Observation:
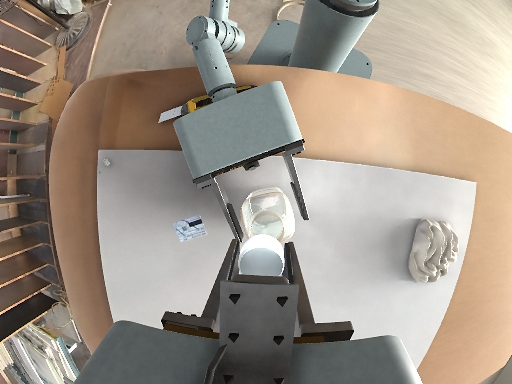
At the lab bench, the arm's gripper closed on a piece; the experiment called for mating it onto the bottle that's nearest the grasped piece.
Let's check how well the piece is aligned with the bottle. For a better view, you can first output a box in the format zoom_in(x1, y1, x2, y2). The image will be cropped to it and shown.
zoom_in(210, 180, 310, 280)
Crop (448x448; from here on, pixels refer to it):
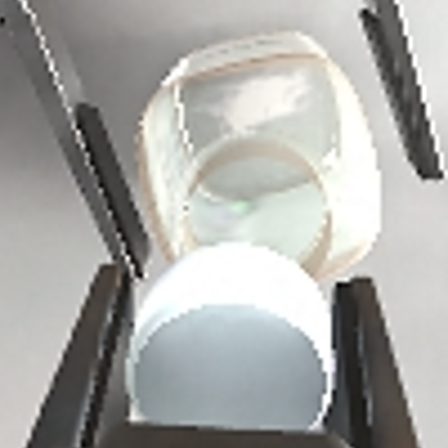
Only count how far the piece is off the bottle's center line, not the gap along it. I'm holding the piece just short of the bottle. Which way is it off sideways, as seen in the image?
Left.
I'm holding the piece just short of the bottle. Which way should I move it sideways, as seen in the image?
Right.
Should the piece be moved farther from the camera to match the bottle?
No
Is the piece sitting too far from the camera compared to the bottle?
Yes
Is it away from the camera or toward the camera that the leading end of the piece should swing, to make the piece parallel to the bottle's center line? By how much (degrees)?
Away, 10°
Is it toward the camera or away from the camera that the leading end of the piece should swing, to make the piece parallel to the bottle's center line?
Away
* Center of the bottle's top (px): (257, 231)
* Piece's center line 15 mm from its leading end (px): (230, 370)
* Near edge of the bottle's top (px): (258, 157)
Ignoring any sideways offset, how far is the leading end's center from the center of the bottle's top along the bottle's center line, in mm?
Unclear from nearly end-on: about 16 to 39 mm. A look from the side would settle it.
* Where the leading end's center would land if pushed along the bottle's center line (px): (235, 287)
